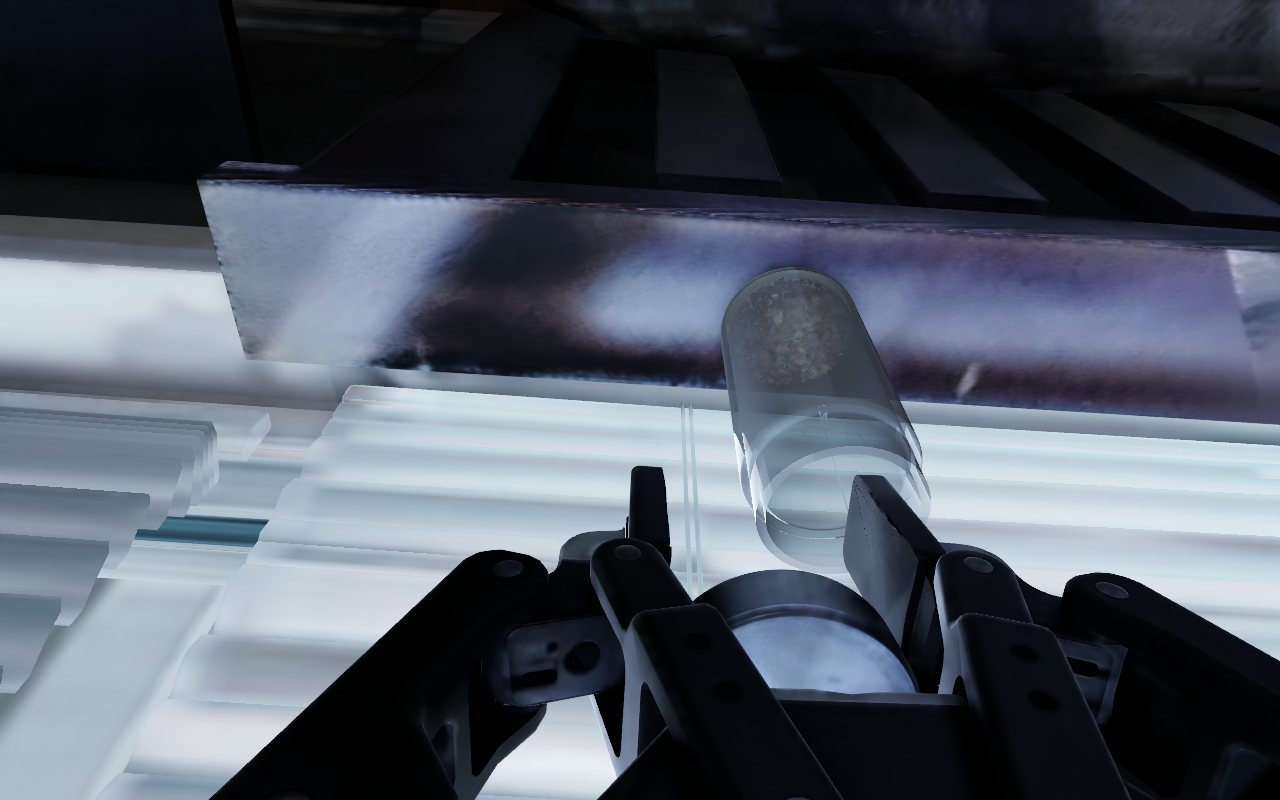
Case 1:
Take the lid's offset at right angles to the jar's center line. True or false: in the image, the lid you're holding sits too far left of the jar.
True
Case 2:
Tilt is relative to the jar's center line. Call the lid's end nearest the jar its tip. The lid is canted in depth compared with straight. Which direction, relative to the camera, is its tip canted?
Away from the camera
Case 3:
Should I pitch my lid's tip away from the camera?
No.
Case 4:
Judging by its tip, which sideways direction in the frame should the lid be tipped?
Right
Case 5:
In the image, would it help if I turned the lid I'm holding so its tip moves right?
Yes
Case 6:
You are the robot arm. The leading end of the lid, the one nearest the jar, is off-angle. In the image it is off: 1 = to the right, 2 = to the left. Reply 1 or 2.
2
